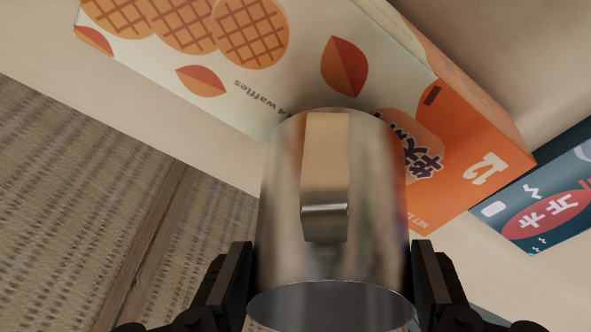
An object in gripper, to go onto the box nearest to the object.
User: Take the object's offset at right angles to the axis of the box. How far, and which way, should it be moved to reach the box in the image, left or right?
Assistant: 0.8 mm right
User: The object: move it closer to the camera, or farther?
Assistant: Closer
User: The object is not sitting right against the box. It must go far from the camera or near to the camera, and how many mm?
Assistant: Near to the camera, by 22.9 mm.
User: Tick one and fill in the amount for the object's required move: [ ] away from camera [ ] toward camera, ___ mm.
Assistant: Toward camera, 22.9 mm
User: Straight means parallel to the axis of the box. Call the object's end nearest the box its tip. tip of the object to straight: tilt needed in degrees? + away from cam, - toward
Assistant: +6.9°
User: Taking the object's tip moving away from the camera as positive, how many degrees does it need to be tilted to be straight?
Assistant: 6.9°
